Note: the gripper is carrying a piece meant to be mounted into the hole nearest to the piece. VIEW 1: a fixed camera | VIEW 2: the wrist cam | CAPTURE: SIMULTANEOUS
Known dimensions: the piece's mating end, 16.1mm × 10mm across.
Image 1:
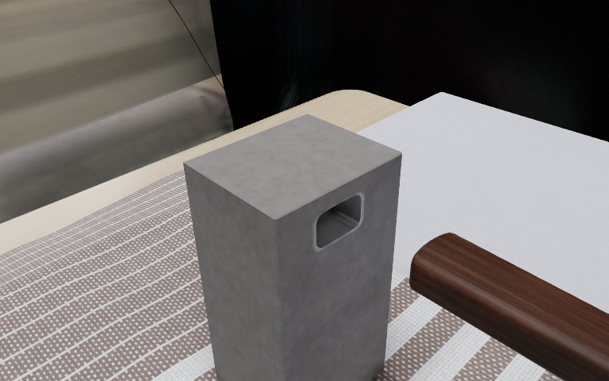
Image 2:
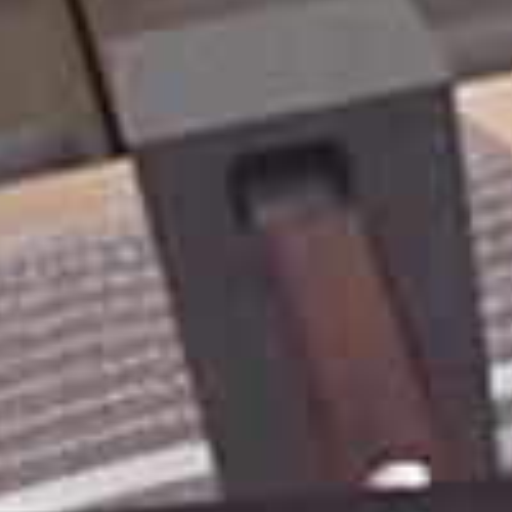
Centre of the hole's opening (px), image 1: (339, 220)
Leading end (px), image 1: (424, 256)
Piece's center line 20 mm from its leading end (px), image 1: (502, 299)
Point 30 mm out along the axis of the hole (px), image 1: (430, 272)
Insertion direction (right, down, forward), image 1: [-0.68, -0.37, 0.63]
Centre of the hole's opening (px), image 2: (292, 183)
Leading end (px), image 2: (315, 247)
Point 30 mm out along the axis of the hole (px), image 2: (326, 279)
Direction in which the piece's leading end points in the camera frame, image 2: [-0.25, -0.62, 0.74]
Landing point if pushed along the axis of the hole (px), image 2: (283, 158)
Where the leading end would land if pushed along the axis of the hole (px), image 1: (338, 209)

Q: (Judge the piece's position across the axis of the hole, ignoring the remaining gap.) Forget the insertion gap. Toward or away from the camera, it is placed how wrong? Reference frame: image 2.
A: Too much toward the camera

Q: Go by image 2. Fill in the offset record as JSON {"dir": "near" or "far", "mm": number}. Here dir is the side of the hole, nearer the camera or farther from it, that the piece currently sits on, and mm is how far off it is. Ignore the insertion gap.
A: {"dir": "near", "mm": 4.1}

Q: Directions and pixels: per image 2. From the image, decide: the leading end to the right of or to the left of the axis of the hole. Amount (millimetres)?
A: 0.0 mm

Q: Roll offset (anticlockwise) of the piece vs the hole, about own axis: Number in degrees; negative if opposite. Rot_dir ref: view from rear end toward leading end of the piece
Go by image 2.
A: 1
